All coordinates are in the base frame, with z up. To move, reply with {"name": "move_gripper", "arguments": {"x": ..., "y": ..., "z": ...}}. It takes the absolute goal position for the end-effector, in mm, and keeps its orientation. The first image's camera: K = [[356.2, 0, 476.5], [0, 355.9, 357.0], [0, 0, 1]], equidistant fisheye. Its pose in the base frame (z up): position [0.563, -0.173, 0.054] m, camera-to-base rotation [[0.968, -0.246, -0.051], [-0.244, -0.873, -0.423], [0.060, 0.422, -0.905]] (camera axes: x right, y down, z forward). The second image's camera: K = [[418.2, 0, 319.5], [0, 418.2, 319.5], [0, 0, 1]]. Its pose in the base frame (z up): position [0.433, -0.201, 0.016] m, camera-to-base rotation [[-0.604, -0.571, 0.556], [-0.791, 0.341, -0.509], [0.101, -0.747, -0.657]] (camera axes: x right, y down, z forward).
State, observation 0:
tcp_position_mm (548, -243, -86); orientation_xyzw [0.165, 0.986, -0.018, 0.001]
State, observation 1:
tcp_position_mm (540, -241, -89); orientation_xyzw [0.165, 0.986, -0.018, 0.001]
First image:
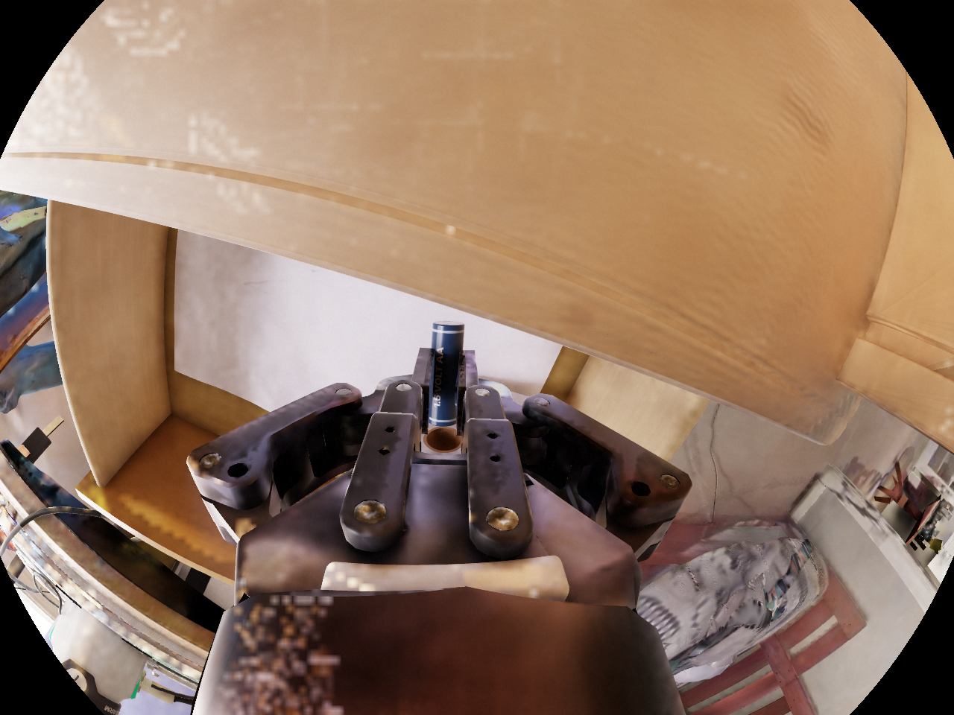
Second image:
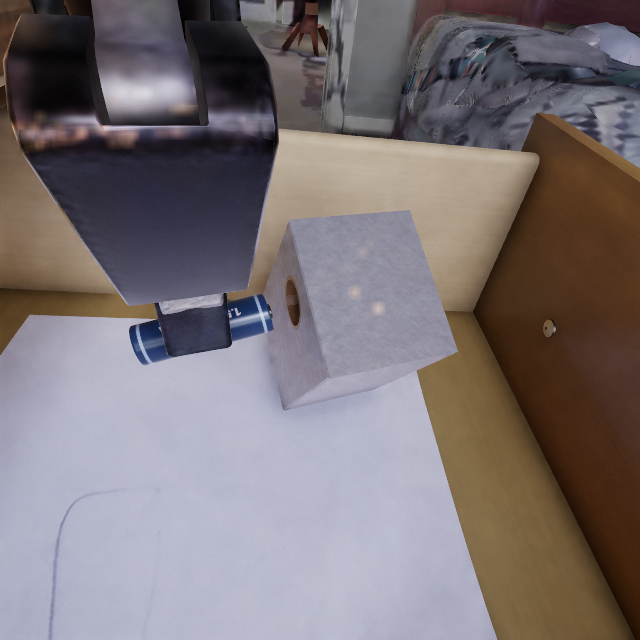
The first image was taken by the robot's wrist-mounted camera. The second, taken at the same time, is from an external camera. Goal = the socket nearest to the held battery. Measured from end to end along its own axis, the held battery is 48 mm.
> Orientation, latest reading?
[0.165, 0.986, -0.018, 0.001]

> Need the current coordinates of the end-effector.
(540, -241, -89)

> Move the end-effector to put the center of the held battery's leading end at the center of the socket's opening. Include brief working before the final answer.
Now at (540, -241, -89)
Move by (-2, -8, 2)
x: 540 - 2 = 538
y: -241 - 8 = -249
z: -89 + 2 = -87
Answer: {"name": "move_gripper", "arguments": {"x": 538, "y": -249, "z": -87}}

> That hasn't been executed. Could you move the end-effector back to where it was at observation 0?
{"name": "move_gripper", "arguments": {"x": 548, "y": -243, "z": -86}}
